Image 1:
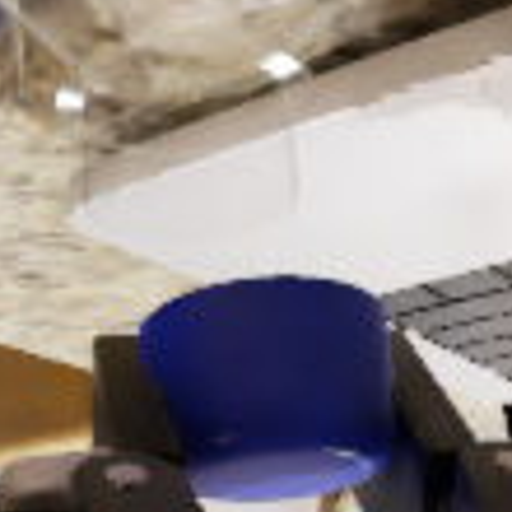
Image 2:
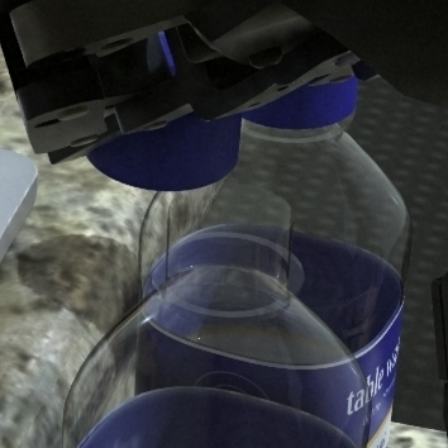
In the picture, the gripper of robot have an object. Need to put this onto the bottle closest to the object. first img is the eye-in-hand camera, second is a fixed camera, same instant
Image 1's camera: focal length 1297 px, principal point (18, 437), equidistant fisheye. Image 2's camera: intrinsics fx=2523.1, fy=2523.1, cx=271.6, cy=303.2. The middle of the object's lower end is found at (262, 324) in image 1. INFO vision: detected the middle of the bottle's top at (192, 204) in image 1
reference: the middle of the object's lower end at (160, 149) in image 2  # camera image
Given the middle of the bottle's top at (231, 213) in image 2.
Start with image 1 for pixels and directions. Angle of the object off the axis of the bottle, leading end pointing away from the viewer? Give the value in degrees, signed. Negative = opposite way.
+4
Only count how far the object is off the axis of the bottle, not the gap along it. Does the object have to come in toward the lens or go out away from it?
in
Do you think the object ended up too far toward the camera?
No
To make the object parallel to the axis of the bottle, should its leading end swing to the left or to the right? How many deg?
right, 1°
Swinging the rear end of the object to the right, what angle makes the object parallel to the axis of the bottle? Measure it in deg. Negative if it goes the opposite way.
-1
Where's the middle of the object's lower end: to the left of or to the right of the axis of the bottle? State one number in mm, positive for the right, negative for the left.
+7.5
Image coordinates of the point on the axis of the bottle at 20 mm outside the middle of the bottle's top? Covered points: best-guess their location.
(202, 366)
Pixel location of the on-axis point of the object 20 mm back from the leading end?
(275, 478)
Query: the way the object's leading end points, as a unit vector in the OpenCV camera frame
[-0.02, -0.95, 0.30]
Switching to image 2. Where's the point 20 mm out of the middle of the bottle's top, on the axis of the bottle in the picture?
(236, 125)
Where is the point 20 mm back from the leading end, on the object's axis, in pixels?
(168, 63)
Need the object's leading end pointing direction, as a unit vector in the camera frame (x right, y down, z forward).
[-0.10, 0.80, 0.58]
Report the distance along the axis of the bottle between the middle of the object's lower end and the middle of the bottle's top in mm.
11.2 mm
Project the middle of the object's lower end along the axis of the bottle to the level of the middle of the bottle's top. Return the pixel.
(158, 198)
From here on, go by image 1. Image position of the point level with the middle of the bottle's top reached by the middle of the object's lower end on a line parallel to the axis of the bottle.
(255, 241)
